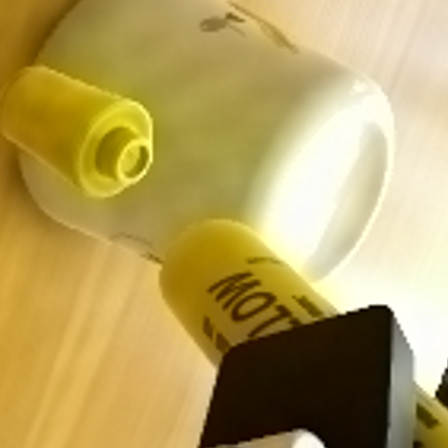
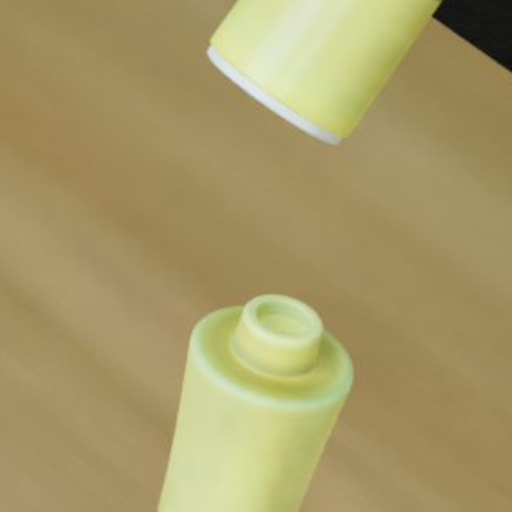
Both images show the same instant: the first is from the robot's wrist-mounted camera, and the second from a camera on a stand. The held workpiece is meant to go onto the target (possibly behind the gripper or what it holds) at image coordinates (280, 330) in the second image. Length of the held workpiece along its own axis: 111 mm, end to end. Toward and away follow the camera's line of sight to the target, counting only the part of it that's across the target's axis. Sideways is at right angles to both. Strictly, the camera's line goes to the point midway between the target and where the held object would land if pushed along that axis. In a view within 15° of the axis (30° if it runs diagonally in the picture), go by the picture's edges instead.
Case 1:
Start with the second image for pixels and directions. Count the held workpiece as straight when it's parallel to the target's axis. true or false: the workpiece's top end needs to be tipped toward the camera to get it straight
true
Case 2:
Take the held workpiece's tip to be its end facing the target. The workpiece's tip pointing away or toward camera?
toward
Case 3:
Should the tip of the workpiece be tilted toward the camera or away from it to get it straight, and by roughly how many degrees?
Away from the camera, 24.5°
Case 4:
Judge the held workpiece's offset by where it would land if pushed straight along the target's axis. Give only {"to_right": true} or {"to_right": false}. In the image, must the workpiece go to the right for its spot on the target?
{"to_right": true}
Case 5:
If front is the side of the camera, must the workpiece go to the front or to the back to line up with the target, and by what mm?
To the front, 5.6 mm.
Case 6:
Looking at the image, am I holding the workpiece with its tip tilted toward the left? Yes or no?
Yes
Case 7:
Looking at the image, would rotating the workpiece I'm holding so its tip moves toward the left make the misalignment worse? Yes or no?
Yes
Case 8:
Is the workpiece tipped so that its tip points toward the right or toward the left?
Its tip points toward the left.
